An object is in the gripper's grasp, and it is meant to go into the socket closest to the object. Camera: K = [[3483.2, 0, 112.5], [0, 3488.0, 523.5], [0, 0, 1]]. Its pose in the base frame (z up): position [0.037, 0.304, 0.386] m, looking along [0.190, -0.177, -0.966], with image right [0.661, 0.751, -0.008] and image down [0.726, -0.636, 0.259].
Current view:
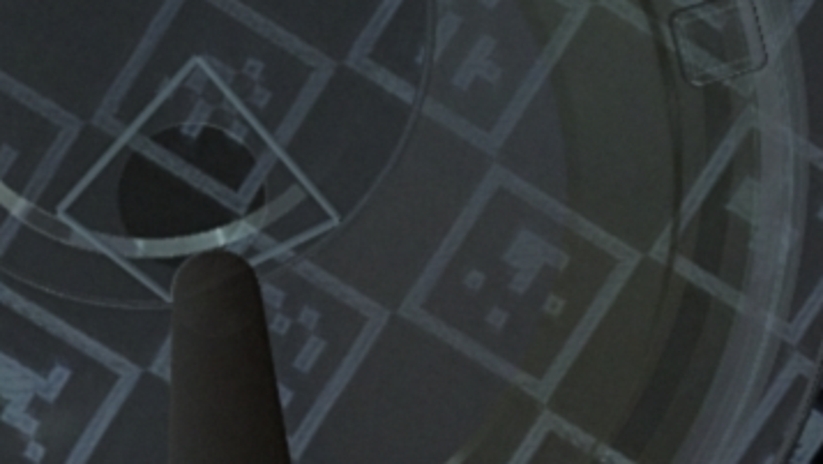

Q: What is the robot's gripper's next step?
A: Tilt the object's rear end 4° toward the bottom of the picture, pivoting on its leading end. Move the object 2.0 mm toward the top of the picture. Then push it straight in.
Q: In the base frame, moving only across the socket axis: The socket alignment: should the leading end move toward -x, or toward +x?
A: -x
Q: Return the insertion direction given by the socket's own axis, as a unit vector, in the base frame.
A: [0.00, 0.00, -1.00]
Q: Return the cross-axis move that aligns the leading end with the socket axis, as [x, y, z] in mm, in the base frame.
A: [-1.5, 1.2, 0.0]
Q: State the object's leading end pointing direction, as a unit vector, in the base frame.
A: [0.06, -0.04, -1.00]
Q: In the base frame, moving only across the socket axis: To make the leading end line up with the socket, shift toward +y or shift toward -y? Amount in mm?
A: +y, 1.2 mm
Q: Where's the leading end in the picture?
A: [216, 293]
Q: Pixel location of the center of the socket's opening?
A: [206, 185]
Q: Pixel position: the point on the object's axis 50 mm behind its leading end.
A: [225, 412]
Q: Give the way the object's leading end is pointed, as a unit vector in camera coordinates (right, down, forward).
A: [0.02, -0.19, 0.98]
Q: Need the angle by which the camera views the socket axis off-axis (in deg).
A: 10°
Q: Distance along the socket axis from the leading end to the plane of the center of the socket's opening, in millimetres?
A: Unclear when looking along the axis: about 26 to 54 mm. A side view would settle it.
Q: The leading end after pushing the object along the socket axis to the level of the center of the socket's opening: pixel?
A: [207, 210]
